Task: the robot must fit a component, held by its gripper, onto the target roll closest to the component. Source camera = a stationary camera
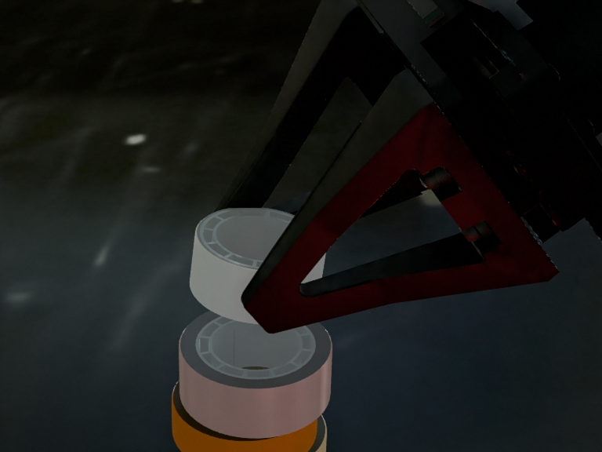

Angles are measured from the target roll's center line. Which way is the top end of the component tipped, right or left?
It's tipped right.

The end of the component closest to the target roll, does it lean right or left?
It leans left.

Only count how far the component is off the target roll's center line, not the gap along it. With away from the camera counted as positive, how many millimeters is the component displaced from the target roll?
3 mm

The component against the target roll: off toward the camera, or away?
away

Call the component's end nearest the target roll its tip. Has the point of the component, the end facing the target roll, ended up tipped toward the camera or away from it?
Toward the camera

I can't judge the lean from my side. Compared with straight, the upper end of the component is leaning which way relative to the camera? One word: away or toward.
away
